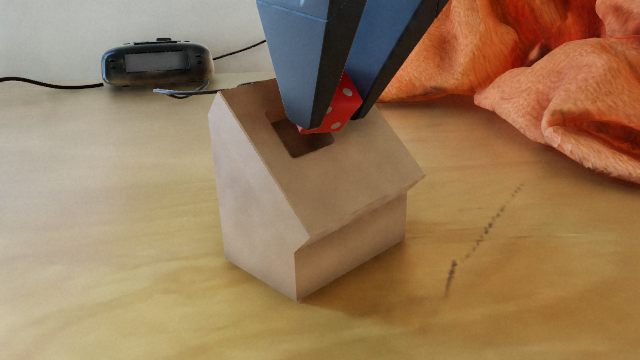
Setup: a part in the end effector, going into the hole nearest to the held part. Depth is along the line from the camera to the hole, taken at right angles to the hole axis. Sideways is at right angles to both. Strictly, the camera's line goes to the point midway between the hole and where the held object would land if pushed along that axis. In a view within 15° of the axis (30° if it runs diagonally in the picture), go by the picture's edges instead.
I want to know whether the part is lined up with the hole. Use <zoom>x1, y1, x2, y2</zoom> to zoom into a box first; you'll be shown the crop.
<zoom>270, 40, 400, 170</zoom>
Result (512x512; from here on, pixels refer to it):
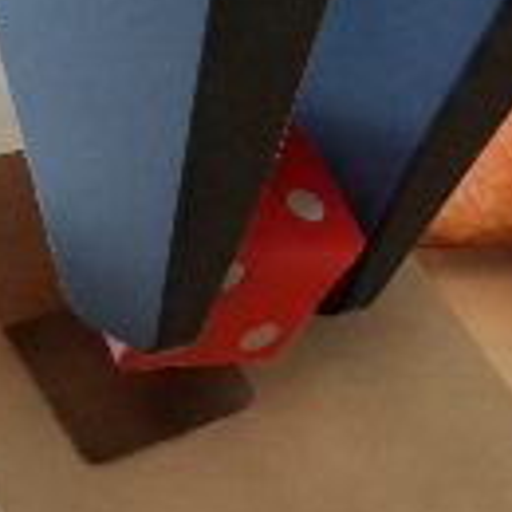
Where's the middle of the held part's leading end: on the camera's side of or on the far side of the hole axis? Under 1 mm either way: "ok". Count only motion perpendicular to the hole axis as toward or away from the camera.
far side
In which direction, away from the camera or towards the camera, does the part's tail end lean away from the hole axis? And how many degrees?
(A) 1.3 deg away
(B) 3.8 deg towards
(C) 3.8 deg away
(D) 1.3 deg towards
C
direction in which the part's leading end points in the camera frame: [-0.45, 0.53, 0.72]
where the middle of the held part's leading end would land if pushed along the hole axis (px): [152, 313]
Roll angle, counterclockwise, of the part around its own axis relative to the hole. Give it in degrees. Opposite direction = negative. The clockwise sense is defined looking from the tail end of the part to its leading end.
-12.6
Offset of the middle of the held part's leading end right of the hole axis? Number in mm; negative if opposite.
+0.6
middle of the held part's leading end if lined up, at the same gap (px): [134, 326]
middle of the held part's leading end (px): [165, 295]
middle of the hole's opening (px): [121, 344]
